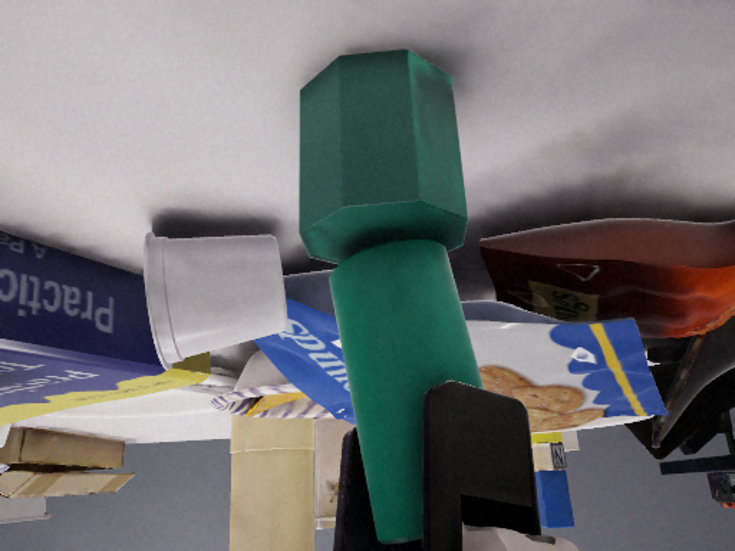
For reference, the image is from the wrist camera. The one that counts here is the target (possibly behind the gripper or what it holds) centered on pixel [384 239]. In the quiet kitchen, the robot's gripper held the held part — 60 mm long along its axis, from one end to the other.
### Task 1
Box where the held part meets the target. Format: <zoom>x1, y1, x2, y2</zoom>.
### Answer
<zoom>210, 110, 570, 470</zoom>
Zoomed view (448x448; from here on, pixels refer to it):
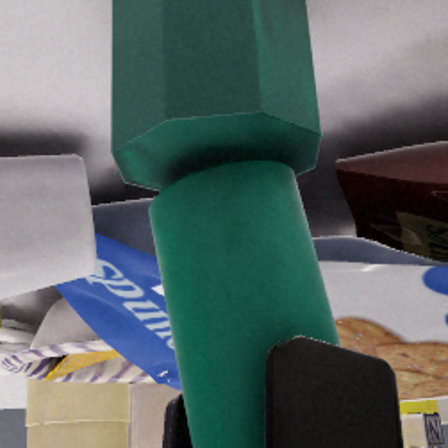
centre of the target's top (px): [217, 159]
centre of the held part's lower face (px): [220, 191]
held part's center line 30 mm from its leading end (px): [261, 339]
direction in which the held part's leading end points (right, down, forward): [-0.23, -0.91, 0.34]
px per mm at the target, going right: 5.3
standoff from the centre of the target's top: 3.3 mm
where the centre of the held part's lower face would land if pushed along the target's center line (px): [219, 175]
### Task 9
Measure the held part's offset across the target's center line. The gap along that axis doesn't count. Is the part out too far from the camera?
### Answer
Yes
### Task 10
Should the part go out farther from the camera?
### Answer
No
